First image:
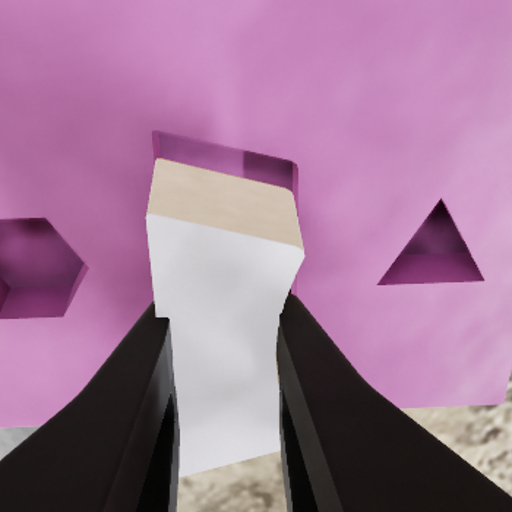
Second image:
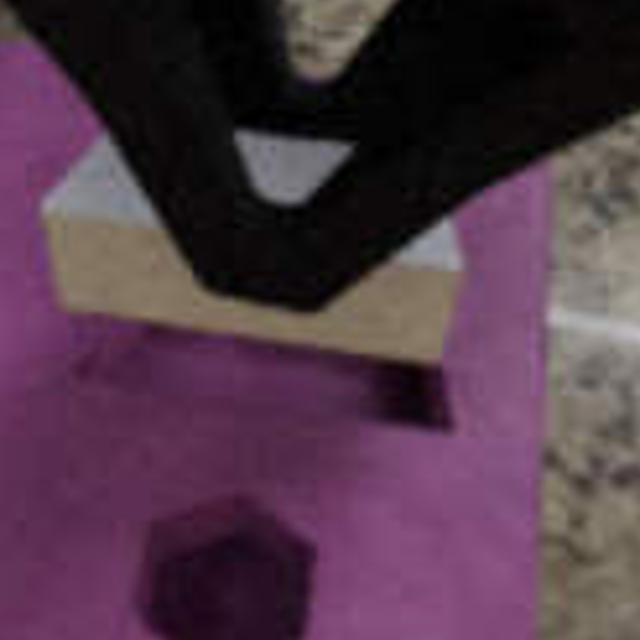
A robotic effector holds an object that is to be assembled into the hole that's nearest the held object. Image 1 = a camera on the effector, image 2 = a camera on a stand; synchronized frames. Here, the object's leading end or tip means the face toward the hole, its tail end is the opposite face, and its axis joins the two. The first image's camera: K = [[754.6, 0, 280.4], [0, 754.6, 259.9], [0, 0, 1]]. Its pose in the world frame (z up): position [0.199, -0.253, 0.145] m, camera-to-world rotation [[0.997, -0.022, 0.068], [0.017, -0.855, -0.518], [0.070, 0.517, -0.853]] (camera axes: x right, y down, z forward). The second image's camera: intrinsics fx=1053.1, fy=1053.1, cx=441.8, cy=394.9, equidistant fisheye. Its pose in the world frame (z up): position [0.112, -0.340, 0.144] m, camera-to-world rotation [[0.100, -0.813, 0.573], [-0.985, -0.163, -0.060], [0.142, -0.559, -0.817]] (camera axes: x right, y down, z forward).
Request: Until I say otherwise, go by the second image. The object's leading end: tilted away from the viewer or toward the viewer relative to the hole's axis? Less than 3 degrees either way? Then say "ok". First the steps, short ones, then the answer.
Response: If it were straight, the object would be seen about 41° from end-on
It's seen about 41° from end-on
Its tail end leans 41 - 41 = 0°
=> ok

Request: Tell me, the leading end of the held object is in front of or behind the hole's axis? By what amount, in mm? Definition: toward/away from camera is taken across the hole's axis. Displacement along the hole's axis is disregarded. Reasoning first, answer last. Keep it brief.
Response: The second image: leading end at (261, 273), hole at (276, 332)
The first image: leading end at (230, 290), hole at (230, 263)
Let g be the gap along the axis, d the offset away from the second image's camera, and s the offset to the right in the second image
s ≈ -2.1 mm
In the second image it looks 7.6 mm out along the axis: 0.61 g + 0.79 d + 0.01 s = 7.6
In the first image it looks -0.2 mm across the axis (right is positive): 0.98 d + 0.18 s = -0.2
Solving: g = 12.3 mm, d = 0.2 mm
=> Behind, 0.2 mm
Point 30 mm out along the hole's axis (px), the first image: (233, 368)
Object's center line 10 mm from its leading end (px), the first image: (231, 325)
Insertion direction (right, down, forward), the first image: [-0.07, -0.52, 0.85]
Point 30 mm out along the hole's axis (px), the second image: (282, 175)
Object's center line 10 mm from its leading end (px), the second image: (263, 219)
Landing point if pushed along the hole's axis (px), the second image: (261, 331)
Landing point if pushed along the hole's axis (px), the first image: (229, 252)
